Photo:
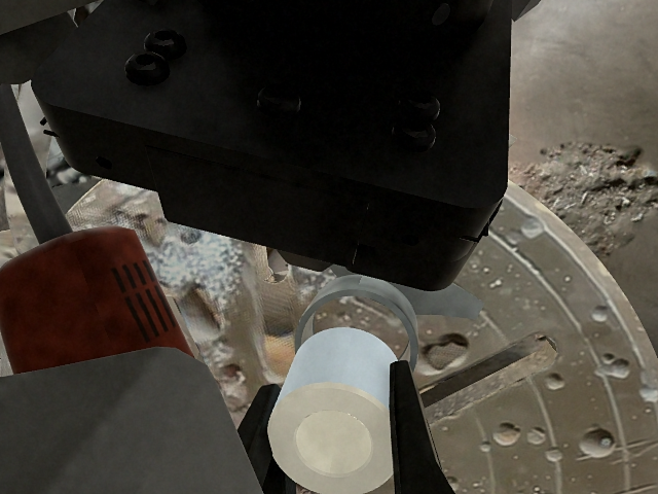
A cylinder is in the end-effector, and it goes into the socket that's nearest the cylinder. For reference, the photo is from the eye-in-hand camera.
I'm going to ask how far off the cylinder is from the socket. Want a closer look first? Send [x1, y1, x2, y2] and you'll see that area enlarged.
[180, 224, 450, 494]
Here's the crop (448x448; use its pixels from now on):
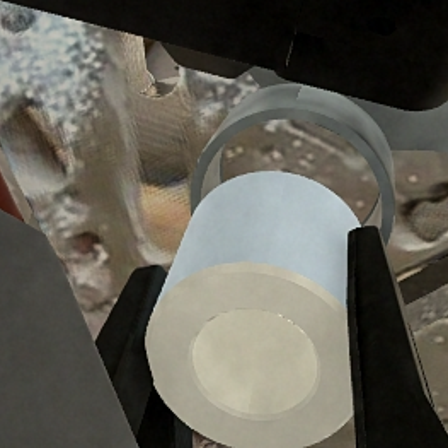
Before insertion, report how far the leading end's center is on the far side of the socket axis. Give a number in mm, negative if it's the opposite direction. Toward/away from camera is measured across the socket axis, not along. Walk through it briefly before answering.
Leading end at (276, 250), socket at (289, 207)
Gap along the axis ≈ 3.5 mm
Pushed straight in, it lands at (278, 242)
Its miss has a component of 36.5 px farther from the camera
Scale that way ≈ 4.87 px/mm
Offset = 36.5 / 4.87 = 7.5 mm
Answer: 7.5
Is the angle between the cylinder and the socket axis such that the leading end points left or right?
left
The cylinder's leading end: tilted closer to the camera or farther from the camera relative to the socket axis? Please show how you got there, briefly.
If it were straight, the cylinder would be seen about 25° from end-on
It's seen about 33° from end-on
Its rear end leans 33 - 25 = 8° farther from the camera, so its leading end points closer to the camera
Answer: closer
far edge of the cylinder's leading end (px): (254, 323)
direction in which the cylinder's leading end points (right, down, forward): [0.14, -0.30, 0.94]
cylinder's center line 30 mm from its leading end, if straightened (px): (252, 333)
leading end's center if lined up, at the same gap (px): (287, 214)
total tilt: 8 degrees
